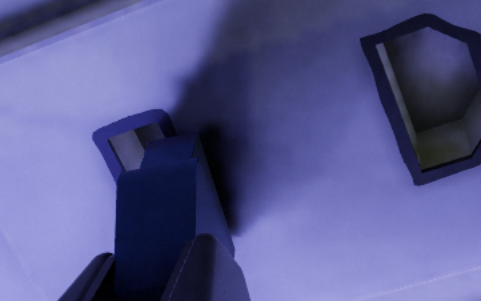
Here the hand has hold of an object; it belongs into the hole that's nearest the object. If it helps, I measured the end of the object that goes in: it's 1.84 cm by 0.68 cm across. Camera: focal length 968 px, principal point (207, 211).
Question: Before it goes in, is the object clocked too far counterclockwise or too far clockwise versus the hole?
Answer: clockwise
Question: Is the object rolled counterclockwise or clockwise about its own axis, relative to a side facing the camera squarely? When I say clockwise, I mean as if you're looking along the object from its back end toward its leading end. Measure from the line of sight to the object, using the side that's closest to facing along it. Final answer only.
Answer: Counterclockwise
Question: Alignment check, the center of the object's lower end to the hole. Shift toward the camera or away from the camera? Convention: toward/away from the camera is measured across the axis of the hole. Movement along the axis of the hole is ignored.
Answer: Away
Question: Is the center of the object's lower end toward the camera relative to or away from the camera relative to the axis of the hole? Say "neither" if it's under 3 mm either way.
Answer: neither
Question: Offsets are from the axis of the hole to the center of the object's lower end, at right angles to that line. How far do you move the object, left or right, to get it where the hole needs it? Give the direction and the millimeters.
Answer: 4.0 mm left
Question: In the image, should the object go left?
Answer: Yes
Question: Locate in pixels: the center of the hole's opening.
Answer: (162, 191)
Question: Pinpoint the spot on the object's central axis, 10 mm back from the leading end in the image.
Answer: (183, 241)
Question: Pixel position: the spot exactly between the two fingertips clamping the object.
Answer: (165, 259)
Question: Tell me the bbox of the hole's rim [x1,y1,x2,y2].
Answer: [105, 120, 217, 256]
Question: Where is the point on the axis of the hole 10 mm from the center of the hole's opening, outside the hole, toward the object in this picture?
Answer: (150, 231)
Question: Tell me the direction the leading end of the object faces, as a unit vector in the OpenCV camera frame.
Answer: [0.10, -0.54, 0.84]
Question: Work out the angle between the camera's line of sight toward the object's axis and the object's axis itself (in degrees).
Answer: 33
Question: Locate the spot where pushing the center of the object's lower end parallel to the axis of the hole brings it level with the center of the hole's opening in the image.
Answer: (194, 189)
